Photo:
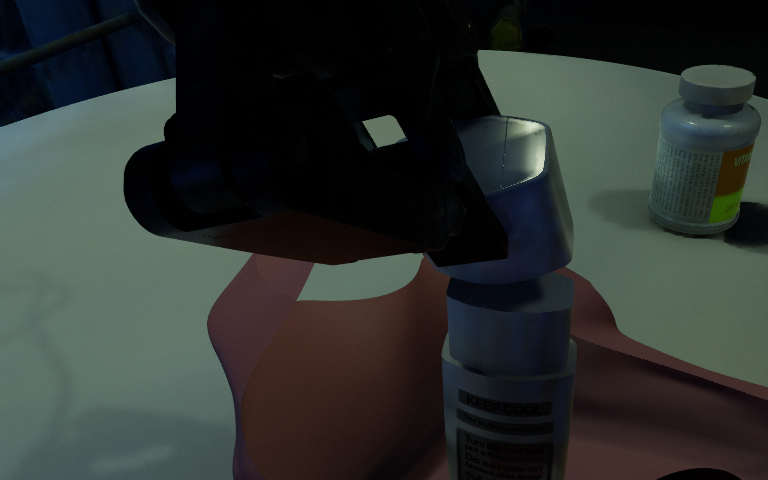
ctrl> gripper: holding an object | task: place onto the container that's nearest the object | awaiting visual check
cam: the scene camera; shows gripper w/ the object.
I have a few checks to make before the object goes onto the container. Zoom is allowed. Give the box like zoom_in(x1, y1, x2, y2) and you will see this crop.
zoom_in(360, 120, 630, 390)
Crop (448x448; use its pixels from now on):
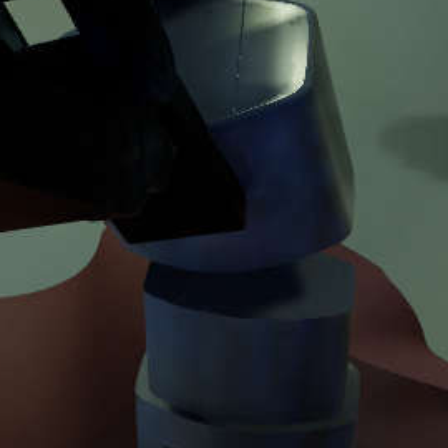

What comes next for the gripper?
Swing the object's tail end 13 degrees right and 24 degrees away from the camera, pivoting on its bottom. Move the object 3.1 mm right and 5.3 mm toward the camera. Then slide it straight on.

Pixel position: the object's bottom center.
x=233, y=205

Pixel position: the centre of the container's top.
x=248, y=277

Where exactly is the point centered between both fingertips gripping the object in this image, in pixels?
x=197, y=140

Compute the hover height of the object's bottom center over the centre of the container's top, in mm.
13.2

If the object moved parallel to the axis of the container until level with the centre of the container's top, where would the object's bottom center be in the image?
x=233, y=260
